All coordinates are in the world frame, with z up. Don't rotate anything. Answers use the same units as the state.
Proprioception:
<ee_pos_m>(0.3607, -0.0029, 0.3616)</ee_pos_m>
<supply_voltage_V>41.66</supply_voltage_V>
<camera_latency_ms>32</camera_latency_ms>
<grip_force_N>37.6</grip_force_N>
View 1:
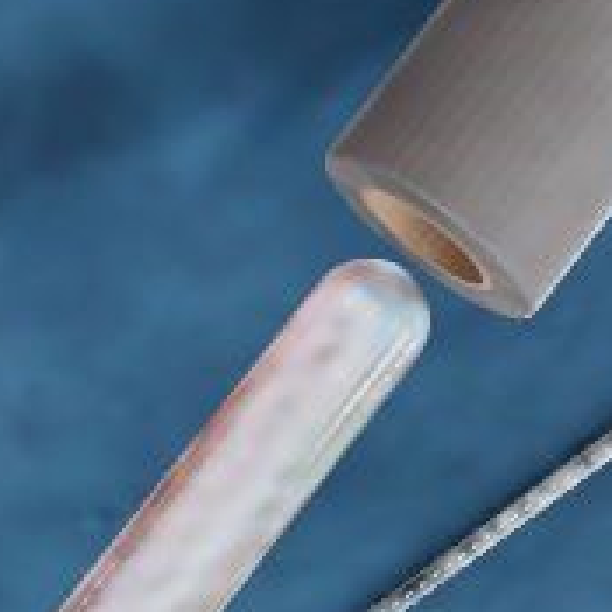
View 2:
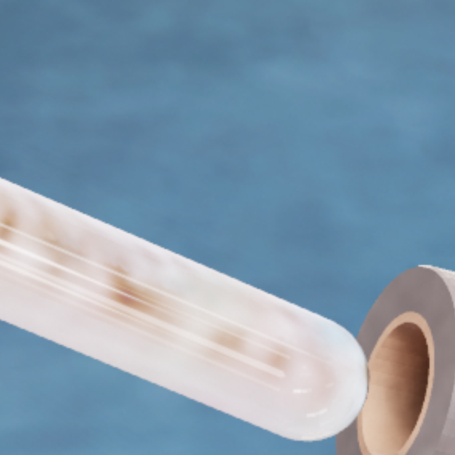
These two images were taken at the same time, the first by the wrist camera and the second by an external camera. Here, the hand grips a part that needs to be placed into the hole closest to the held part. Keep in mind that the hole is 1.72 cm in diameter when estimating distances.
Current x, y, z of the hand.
(0.3607, -0.0029, 0.3616)
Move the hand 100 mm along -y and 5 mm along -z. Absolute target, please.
(0.3607, -0.1029, 0.3566)
